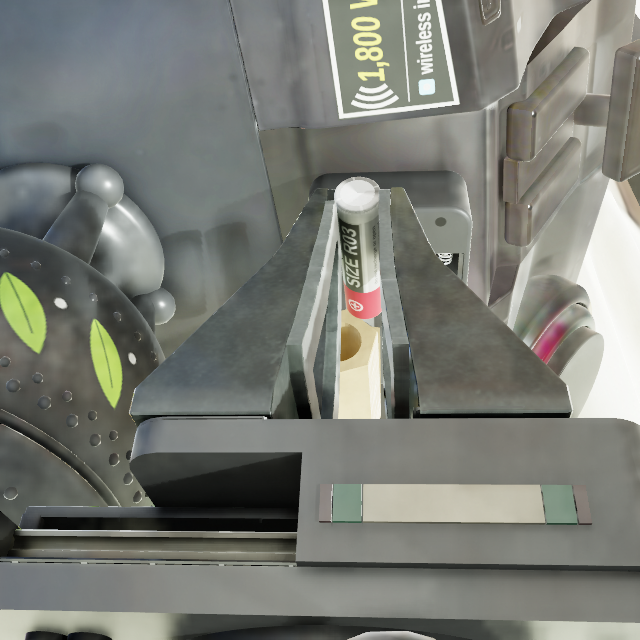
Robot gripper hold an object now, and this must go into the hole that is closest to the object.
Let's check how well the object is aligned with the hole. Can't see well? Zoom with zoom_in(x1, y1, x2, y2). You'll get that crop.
zoom_in(300, 230, 490, 420)
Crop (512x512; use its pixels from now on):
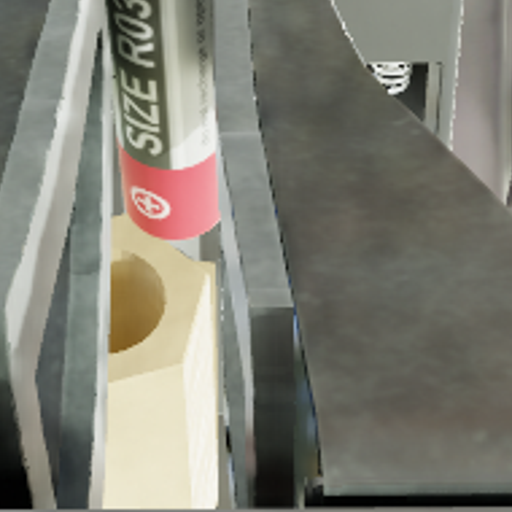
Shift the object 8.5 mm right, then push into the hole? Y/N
No. That move goes the wrong way. Swing the object's rear end 2.3° to the far side, pivoting on its leading end. Shift the object 8.5 mm left. Then guide it straight in.
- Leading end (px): (176, 206)
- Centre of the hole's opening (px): (101, 300)
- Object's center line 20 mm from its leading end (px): (168, 84)
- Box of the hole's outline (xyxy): [37, 247, 165, 354]
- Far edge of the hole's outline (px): (97, 247)
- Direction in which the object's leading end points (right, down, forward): [0.09, 0.54, 0.84]
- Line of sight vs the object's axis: 34.0°
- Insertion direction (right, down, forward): [0.09, 0.58, 0.81]
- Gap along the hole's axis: 16.3 mm
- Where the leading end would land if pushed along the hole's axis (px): (182, 297)
